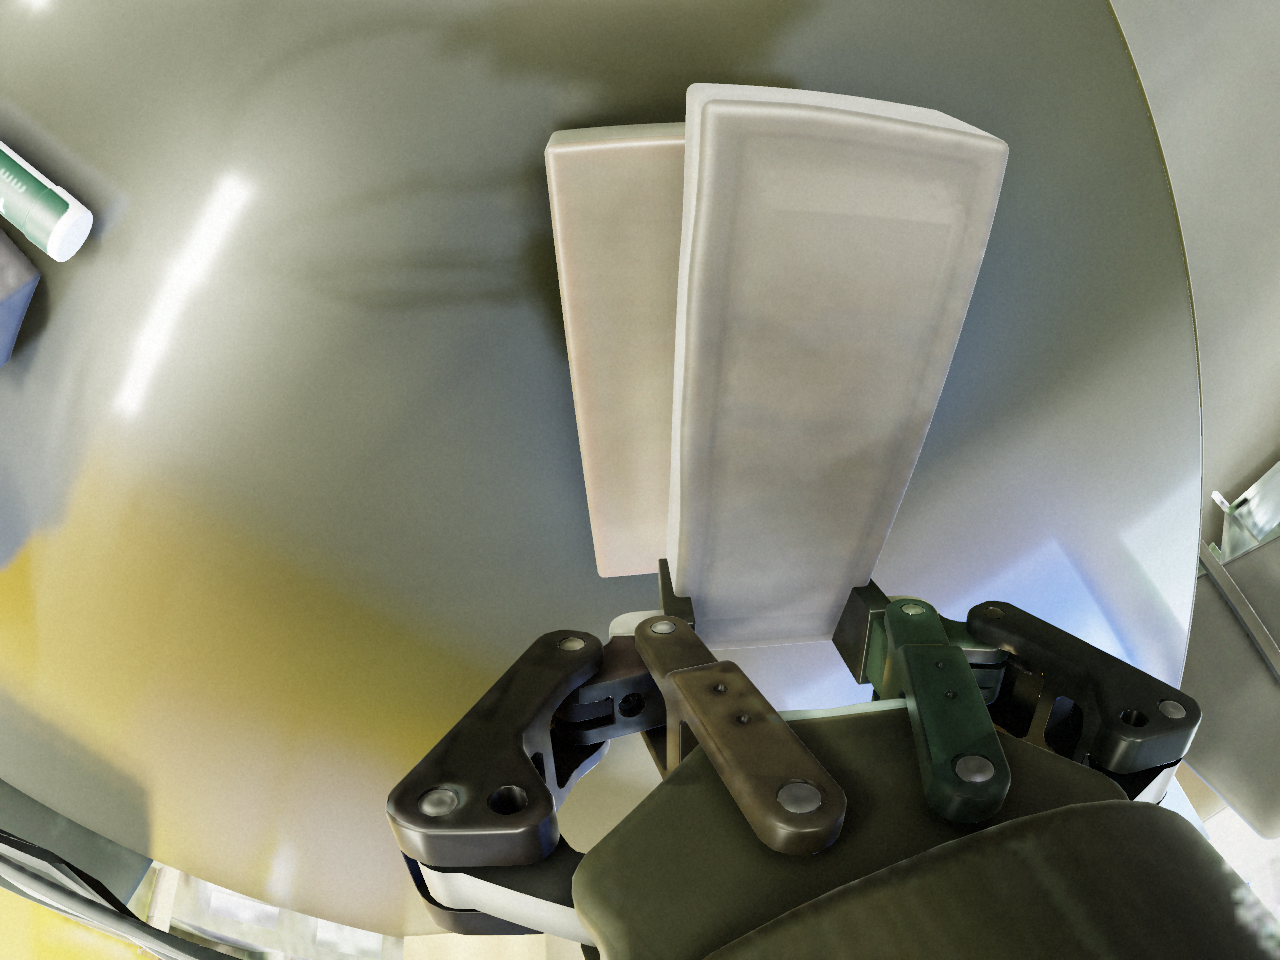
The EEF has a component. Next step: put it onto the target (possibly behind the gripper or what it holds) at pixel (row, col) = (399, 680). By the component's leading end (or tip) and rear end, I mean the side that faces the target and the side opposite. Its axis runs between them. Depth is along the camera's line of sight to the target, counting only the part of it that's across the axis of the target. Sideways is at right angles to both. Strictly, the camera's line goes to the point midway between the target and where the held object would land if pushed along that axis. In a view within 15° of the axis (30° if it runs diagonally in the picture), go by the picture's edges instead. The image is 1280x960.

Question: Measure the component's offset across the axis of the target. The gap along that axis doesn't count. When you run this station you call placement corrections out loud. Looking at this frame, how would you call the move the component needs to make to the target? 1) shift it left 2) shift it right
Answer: 1
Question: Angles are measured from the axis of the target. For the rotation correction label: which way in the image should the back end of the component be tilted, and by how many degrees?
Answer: Right, 4°
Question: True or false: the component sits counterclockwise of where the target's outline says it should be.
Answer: False.
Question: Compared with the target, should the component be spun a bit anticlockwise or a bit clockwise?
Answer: anticlockwise
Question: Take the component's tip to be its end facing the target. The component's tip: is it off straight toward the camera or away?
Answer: Toward, by 2°.
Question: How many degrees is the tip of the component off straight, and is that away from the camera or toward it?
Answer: 2°, toward the camera
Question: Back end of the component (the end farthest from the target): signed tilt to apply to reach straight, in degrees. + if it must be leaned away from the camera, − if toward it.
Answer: -2°
